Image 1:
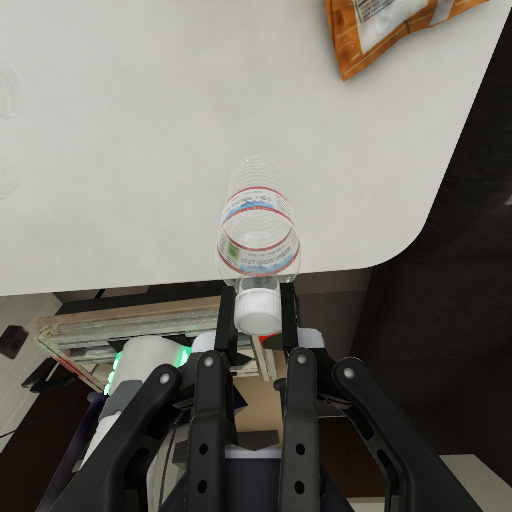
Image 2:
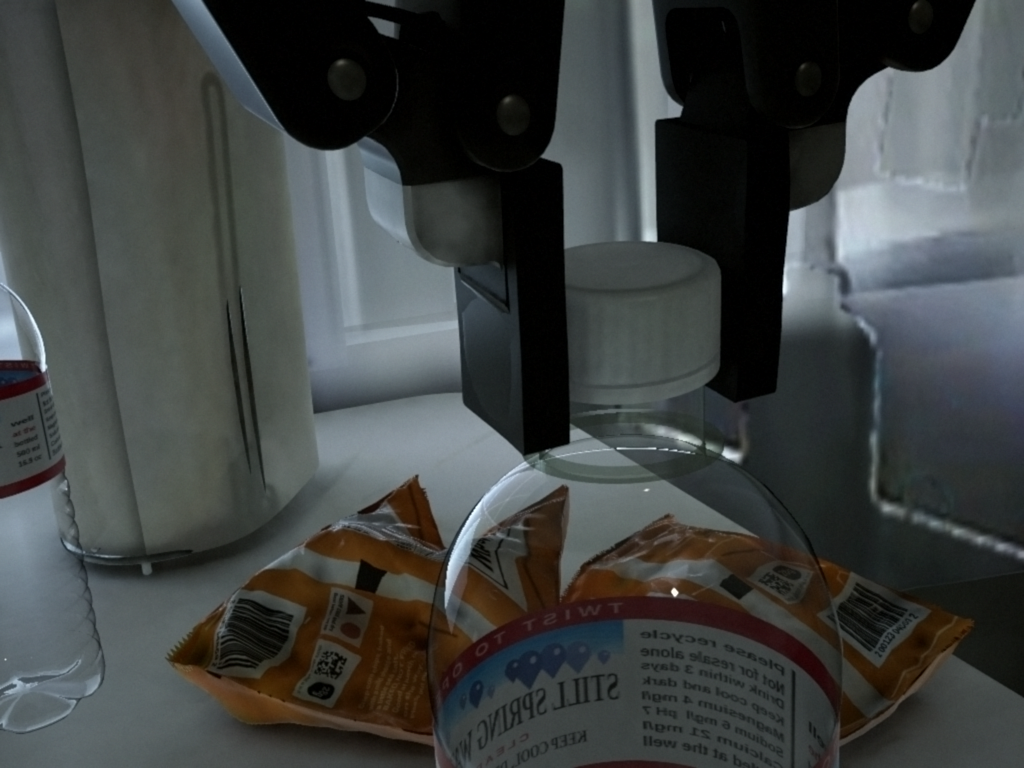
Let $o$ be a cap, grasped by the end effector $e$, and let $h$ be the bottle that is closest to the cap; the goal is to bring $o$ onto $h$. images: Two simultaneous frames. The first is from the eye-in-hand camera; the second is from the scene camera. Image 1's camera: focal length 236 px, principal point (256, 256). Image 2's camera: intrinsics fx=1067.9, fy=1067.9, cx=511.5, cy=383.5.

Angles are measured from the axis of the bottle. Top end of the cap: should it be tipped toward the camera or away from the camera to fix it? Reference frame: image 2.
away
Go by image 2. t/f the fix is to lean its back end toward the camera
false
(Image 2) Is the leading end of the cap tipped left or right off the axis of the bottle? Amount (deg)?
Left, 1 degree
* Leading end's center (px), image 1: (259, 302)
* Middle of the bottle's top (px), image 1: (259, 287)
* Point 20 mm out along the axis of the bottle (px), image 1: (259, 313)
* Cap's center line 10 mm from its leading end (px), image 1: (259, 317)
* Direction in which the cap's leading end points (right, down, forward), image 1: [0.02, -0.72, 0.69]
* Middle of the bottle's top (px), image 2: (621, 437)
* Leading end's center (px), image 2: (619, 363)
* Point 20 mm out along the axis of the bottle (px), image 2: (616, 303)
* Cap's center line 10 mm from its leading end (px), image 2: (618, 297)
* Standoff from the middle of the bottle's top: 11.3 mm
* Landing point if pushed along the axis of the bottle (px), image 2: (622, 438)
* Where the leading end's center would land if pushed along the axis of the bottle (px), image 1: (259, 288)
